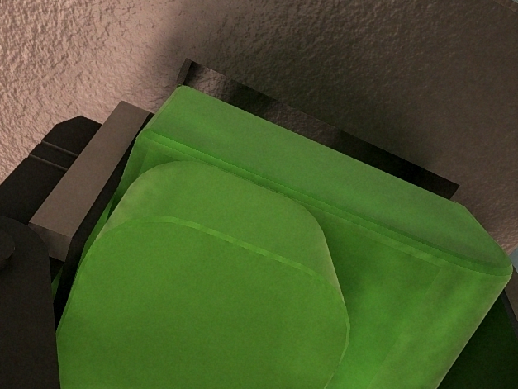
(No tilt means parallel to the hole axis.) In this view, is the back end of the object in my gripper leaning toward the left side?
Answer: No
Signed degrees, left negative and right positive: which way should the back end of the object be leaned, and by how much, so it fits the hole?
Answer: -5°
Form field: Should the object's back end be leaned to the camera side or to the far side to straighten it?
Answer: The back end should be leaned 14° to the far side.
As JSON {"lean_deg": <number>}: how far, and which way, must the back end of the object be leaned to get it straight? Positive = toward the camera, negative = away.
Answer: {"lean_deg": -14}
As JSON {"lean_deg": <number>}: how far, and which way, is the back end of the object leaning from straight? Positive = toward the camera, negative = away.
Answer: {"lean_deg": 14}
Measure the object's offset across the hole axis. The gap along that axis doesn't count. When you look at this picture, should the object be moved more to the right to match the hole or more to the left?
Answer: left
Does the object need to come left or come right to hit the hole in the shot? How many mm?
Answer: Left, 1.0 mm
